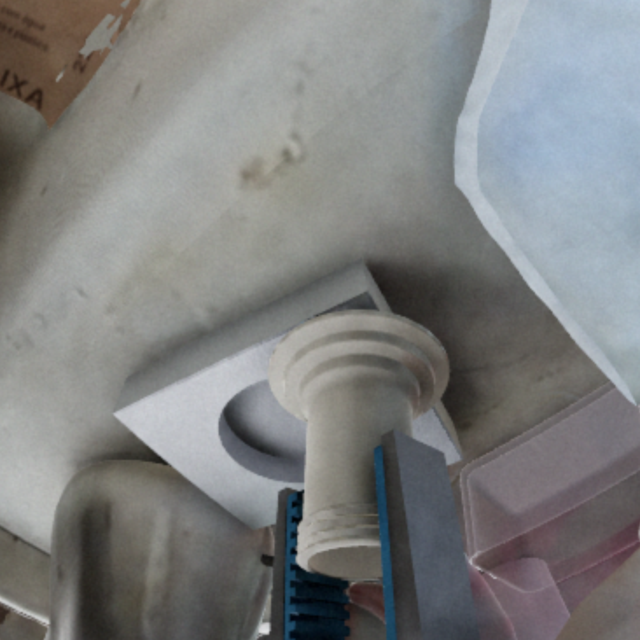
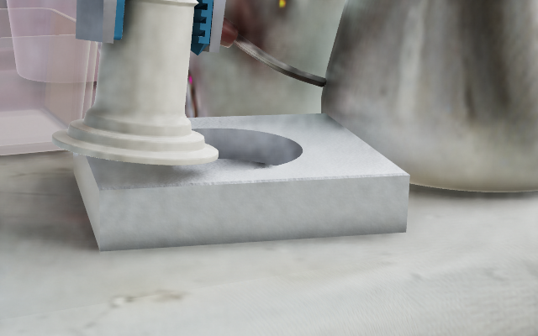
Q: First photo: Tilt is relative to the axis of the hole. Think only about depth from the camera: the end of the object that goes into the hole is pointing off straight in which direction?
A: Toward the camera
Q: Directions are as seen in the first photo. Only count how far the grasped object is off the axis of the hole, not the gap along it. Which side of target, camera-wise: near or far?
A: Near.
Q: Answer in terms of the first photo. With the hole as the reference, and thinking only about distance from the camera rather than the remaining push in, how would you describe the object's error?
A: Closer to the camera than the target
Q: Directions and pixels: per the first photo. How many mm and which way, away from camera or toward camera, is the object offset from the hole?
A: 30.6 mm toward the camera.
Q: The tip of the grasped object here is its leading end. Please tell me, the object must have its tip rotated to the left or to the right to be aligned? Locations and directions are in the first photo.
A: To the left.
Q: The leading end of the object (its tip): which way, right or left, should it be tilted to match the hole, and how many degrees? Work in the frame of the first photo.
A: Left, 3.9°
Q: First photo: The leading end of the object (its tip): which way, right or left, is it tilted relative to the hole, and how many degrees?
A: Right, 3.9°
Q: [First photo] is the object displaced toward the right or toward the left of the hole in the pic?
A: toward the right
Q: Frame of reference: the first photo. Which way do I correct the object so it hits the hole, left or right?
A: left
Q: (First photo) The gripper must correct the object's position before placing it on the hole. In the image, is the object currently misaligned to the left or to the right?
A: To the right
